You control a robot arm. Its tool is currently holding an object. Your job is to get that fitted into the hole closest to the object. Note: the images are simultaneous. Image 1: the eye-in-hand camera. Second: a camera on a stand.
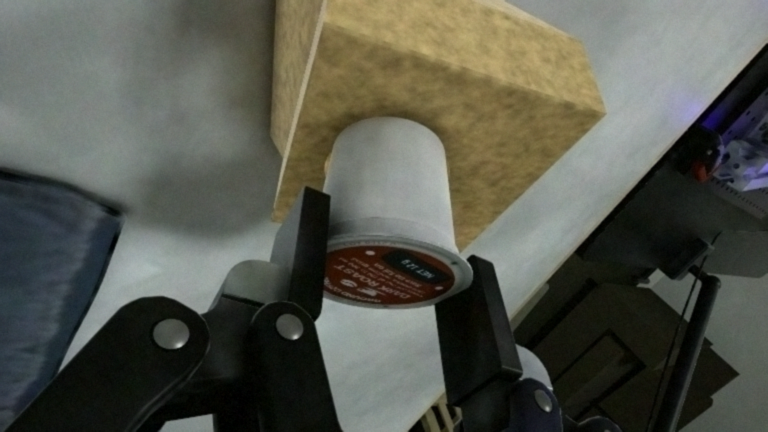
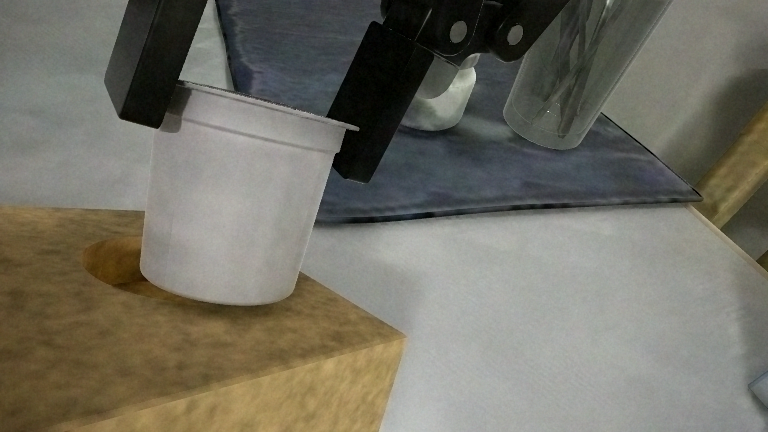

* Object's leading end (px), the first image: (388, 154)
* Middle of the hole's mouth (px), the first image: (387, 175)
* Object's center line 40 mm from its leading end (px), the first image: (382, 263)
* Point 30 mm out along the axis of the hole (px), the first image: (384, 248)
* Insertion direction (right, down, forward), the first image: [0.03, -0.83, 0.55]
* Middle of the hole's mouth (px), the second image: (179, 265)
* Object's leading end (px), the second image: (220, 278)
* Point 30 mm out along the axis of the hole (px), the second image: (203, 154)
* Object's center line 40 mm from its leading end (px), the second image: (252, 120)
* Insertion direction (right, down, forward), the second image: [-0.27, 0.95, 0.18]
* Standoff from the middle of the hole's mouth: 2 mm
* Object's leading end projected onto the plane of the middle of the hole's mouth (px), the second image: (218, 283)
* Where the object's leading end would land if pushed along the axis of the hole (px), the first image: (388, 150)
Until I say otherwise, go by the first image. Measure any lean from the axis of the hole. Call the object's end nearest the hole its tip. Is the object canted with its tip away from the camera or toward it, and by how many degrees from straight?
Tip toward the camera, 2°
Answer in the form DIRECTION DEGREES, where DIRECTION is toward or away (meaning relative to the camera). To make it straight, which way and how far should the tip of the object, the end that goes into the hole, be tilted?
away 2
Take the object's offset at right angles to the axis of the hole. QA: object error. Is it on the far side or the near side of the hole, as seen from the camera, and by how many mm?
Near side, 13 mm
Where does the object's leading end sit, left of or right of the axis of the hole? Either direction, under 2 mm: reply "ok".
ok
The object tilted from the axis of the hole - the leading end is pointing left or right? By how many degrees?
Right, 1°
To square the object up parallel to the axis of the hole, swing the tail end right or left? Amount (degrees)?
Right, 1°
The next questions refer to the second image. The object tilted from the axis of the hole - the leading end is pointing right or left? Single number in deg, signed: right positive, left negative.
+1
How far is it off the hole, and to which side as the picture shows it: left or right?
10 mm to the right
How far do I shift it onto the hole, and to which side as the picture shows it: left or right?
10 mm to the left
